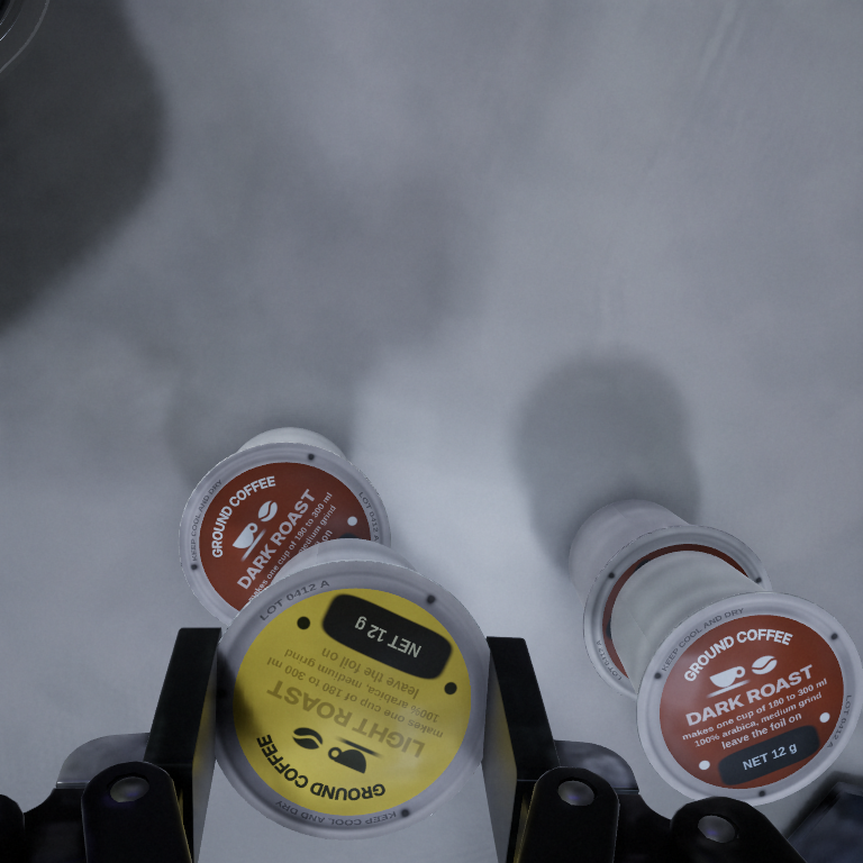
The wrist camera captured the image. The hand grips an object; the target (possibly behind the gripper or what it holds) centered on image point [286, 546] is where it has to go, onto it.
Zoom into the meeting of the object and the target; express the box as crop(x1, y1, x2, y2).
crop(50, 413, 500, 863)
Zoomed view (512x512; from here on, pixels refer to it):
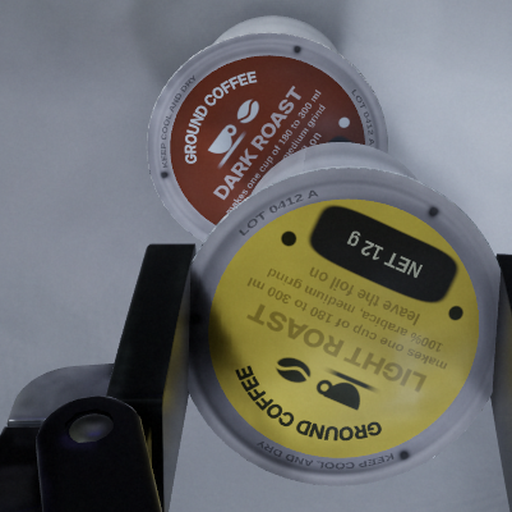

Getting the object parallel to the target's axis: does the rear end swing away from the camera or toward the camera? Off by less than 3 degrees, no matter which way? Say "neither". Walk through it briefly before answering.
If it were straight, the object would be seen about 24° from end-on
It's seen about 18° from end-on
Its rear end leans 24 - 18 = 6° toward the camera, so its leading end points away from the camera
Final answer: away

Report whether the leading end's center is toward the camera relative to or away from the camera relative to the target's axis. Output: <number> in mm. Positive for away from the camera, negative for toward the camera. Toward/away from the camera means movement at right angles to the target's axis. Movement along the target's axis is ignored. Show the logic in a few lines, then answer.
Leading end at [338, 236], target at [269, 151]
Gap along the axis ≈ 28.4 mm
Pushed straight on, it lands at [334, 181]
Its miss has a component of 30.3 px away from the camera
Scale that way ≈ 4.47 px/mm
Offset = 30.3 / 4.47 = 6.8 mm
Final answer: 6.8

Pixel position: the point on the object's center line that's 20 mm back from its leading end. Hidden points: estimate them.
[341, 273]

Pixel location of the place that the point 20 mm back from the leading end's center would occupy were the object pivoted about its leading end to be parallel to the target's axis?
[342, 284]
